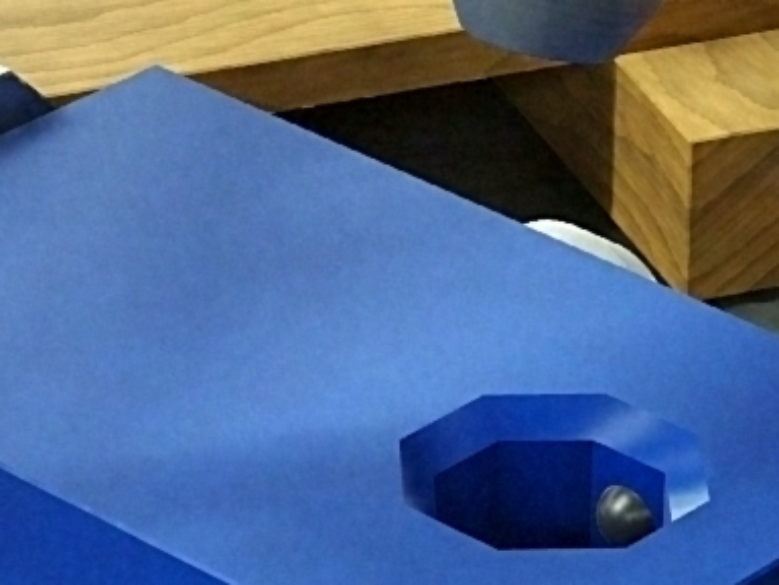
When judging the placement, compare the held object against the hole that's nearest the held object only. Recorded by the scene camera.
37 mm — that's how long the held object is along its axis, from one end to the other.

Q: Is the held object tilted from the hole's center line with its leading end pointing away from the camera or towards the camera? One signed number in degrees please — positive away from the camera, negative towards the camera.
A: -14
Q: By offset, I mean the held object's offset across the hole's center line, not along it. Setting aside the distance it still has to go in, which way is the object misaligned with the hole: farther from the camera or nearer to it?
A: Farther
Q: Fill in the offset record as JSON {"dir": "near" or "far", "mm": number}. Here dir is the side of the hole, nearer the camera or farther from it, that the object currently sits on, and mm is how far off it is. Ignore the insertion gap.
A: {"dir": "far", "mm": 2.1}
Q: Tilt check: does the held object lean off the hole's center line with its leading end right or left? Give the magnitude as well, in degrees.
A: 10° left
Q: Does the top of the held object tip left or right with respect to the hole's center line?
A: right
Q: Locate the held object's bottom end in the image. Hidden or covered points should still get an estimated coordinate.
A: [538, 42]
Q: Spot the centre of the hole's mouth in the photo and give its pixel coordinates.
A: [554, 471]
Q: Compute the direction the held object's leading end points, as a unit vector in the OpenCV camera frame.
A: [-0.19, 0.92, 0.34]
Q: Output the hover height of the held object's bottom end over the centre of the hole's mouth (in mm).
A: 33.1
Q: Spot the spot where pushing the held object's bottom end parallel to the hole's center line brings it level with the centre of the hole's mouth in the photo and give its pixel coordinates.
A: [532, 456]
